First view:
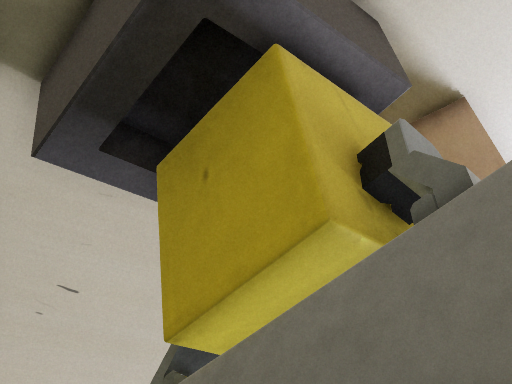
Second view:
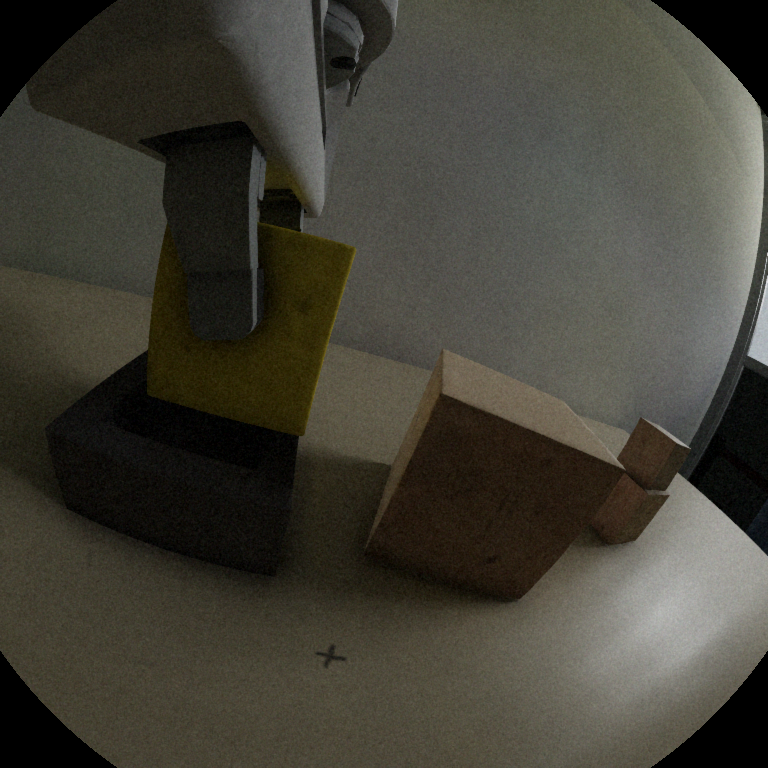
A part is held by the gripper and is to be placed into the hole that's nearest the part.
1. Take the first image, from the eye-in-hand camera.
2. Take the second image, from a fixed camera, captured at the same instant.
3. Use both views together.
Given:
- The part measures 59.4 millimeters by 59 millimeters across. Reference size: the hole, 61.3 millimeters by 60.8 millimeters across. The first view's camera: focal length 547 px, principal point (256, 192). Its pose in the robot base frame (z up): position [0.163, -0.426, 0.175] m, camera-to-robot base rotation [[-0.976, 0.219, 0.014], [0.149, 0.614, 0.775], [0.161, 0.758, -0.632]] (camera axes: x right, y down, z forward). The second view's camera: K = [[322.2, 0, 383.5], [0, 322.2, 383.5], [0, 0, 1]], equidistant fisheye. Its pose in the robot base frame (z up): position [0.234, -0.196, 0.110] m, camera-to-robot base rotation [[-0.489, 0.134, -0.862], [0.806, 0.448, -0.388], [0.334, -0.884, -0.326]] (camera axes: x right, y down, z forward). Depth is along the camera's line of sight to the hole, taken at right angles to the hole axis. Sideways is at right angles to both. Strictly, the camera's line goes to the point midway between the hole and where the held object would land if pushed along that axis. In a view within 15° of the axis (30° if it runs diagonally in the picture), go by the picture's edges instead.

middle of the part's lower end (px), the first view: (279, 147)
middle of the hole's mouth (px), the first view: (224, 128)
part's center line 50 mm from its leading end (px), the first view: (311, 273)
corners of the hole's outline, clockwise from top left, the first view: (204, 16), (348, 107), (238, 205), (97, 149)
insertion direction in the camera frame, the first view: [-0.16, -0.76, 0.63]
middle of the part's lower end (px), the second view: (241, 383)
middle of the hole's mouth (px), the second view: (199, 404)
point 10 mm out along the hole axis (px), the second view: (201, 382)
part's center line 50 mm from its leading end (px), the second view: (266, 263)
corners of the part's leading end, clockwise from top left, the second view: (145, 395), (203, 347), (313, 375), (303, 438)
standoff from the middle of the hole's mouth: 9.5 mm
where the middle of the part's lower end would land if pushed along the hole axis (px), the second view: (238, 403)
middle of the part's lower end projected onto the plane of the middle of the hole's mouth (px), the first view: (274, 128)
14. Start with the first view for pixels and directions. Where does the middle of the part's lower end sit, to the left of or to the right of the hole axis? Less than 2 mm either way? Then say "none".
right
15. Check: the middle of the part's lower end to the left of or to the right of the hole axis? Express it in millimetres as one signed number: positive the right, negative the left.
+16.8
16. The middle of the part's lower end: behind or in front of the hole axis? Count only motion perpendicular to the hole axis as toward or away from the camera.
behind
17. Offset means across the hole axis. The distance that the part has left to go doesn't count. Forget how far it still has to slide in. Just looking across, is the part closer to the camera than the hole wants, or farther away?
farther away
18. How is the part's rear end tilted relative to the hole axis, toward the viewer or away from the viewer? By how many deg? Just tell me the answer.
toward, 1 degree
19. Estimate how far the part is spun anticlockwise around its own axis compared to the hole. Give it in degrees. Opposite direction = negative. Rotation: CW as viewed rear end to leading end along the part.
-1
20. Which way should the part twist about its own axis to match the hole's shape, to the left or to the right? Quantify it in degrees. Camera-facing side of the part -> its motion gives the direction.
left, 1 degree
